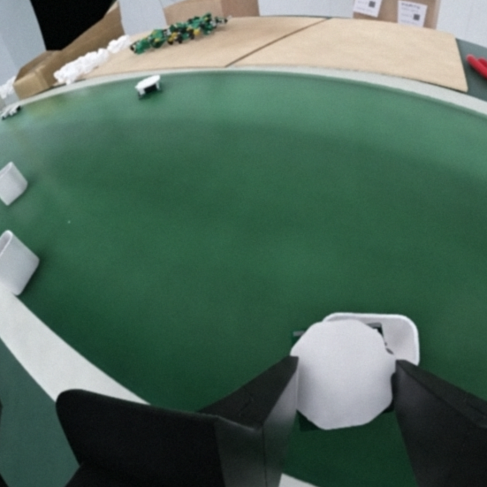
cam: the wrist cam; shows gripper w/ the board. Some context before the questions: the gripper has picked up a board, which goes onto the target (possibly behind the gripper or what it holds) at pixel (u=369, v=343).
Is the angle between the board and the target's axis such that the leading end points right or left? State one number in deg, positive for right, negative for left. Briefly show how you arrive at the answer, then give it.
Leading end at [342, 375]
10 mm back along its center line: [346, 372]
If it were straight, that would be at [343, 368]
The difference has a component of 3.4 px right
At about 2.91 px/mm, that's 3.4 / 2.91 = 1.2 mm
Its upper end leans asin(1.2 / 10) = 7° that way, so its leading end points left
=> -7
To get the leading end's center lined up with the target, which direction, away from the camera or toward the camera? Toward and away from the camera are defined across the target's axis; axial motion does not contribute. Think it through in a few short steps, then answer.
Leading end at [342, 375], target at [369, 343]
Gap along the axis ≈ 7.4 mm
Pushed straight on, it lands at [341, 379]
Its miss has a component of 42.0 px toward the camera
Scale that way ≈ 2.37 px/mm
Offset = 42.0 / 2.37 = 17.7 mm
=> away
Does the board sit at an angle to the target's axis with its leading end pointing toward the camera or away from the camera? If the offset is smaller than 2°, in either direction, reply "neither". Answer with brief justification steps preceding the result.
Leading end at [342, 375]
10 mm back along its center line: [346, 372]
If it were straight, that would be at [343, 368]
The difference has a component of 2.3 px toward the camera
At about 2.82 px/mm, that's 2.3 / 2.82 = 0.8 mm
Its upper end leans asin(0.8 / 10) = 5° that way, so its leading end points away from the camera
=> away
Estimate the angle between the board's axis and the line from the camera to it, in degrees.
10
